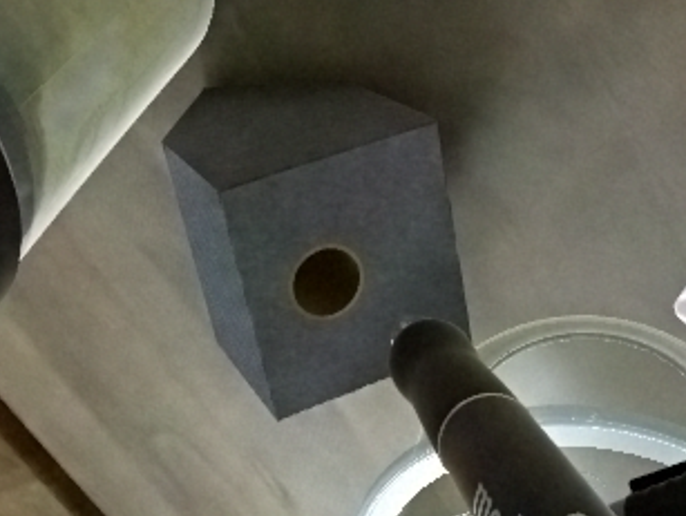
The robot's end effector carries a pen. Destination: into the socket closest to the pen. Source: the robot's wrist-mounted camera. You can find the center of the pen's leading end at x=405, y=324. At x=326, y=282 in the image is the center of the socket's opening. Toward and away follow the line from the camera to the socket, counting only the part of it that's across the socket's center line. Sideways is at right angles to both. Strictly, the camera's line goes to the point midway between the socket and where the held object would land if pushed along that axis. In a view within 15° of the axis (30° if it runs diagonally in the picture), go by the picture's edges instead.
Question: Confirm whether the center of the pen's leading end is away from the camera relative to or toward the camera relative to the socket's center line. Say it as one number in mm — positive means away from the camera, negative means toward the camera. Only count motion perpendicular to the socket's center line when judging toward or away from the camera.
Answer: +0.6
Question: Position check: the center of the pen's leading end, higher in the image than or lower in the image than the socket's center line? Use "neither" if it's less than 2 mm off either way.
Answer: Higher
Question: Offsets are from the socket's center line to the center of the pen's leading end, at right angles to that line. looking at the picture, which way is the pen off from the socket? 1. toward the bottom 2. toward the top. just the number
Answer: 2
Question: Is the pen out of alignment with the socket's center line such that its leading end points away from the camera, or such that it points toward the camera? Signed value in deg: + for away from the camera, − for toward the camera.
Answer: +18
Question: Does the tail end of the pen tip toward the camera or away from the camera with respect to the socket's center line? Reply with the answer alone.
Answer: Toward
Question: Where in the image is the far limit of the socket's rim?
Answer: x=350, y=302
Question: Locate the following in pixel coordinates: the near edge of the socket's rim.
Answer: x=302, y=262
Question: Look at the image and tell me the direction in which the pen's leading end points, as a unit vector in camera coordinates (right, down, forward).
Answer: [-0.10, -0.29, 0.95]
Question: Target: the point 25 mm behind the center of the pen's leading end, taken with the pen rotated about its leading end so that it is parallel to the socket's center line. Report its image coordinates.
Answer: x=485, y=391
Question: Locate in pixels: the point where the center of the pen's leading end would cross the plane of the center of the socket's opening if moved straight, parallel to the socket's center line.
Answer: x=341, y=270
